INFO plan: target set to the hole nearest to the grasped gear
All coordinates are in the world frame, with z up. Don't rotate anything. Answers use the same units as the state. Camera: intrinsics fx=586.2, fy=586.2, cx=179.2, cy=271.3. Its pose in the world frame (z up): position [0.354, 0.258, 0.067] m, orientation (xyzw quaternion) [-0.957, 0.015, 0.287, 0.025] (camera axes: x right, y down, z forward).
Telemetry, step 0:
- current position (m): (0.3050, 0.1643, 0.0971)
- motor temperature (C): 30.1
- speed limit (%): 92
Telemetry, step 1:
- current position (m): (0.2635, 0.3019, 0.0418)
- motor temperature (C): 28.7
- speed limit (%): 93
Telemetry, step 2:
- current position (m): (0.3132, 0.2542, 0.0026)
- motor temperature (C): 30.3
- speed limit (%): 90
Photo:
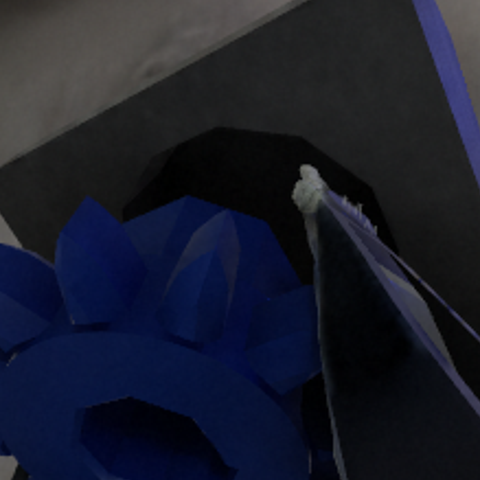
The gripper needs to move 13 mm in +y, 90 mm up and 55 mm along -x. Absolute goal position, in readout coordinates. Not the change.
(0.2582, 0.2672, 0.0926)

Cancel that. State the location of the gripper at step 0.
(0.3050, 0.1643, 0.0971)

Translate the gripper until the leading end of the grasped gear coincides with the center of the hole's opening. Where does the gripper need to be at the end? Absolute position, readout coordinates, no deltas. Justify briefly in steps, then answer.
Now at (0.3132, 0.2542, 0.0026)
Move by (0.0009, 0.0029, -0.0134)
x: 0.3132 + 0.0009 = 0.3141
y: 0.2542 + 0.0029 = 0.2571
z: 0.0026 - 0.0134 = -0.0108
So: (0.3141, 0.2571, -0.0108)
